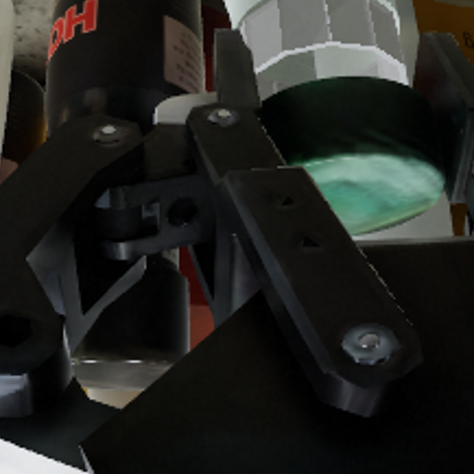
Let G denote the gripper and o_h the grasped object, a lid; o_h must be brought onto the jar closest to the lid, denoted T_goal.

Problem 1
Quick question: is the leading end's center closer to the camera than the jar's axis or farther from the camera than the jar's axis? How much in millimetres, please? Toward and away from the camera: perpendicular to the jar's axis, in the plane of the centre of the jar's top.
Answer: 6 mm farther

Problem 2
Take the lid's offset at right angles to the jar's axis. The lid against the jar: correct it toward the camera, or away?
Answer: toward the camera

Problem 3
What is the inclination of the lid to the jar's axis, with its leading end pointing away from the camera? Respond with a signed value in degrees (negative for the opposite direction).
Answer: -1

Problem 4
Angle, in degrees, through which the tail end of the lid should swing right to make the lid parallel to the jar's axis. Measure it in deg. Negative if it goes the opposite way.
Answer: 1
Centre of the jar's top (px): (324, 94)
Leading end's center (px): (338, 128)
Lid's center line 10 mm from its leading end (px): (343, 170)
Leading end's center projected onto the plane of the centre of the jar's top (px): (335, 109)
